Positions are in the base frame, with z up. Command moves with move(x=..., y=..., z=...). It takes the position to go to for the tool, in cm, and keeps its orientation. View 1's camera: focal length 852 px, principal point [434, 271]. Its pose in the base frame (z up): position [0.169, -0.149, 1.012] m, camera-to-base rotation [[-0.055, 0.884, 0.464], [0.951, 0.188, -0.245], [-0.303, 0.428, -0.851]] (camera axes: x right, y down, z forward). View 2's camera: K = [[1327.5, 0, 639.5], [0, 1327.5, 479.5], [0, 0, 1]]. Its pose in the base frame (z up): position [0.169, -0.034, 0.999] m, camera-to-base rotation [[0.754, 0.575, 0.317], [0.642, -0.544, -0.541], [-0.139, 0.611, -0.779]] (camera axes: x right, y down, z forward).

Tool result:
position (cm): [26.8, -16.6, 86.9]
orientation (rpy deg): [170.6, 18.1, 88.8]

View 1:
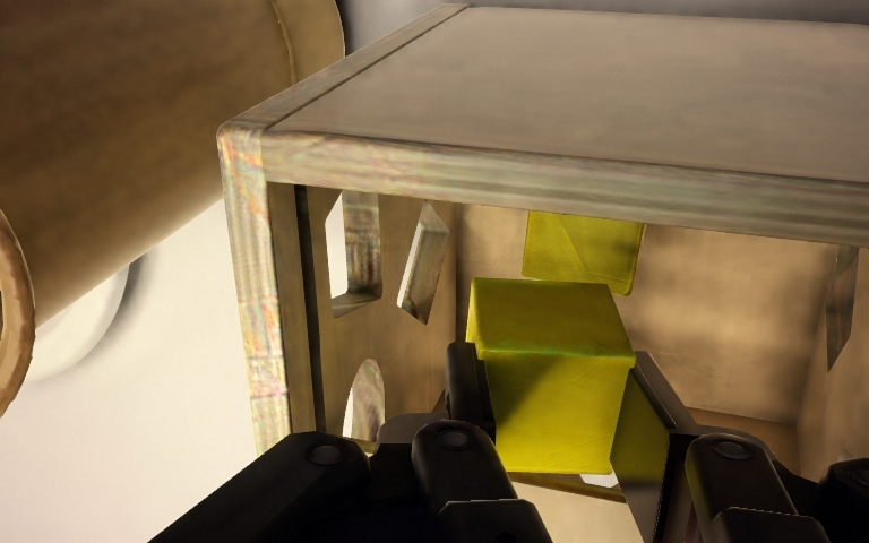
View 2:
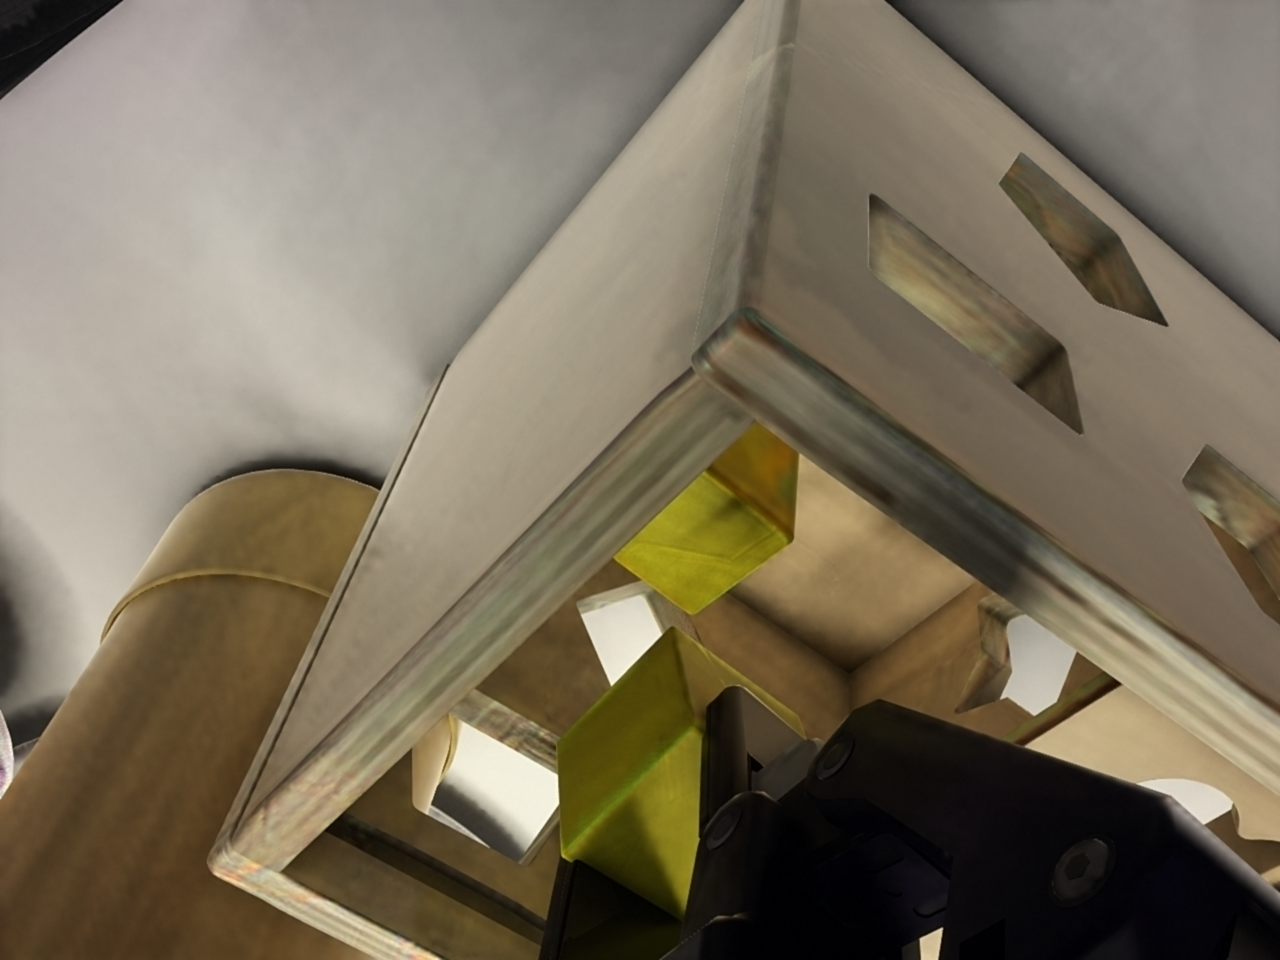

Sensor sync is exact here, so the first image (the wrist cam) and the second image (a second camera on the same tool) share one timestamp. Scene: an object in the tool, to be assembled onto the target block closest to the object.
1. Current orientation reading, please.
[170.6, 18.1, 88.8]
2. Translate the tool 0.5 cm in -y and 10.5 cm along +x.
move(x=37.3, y=-17.1, z=86.9)
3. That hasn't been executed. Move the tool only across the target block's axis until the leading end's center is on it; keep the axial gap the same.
move(x=26.1, y=-16.2, z=86.9)
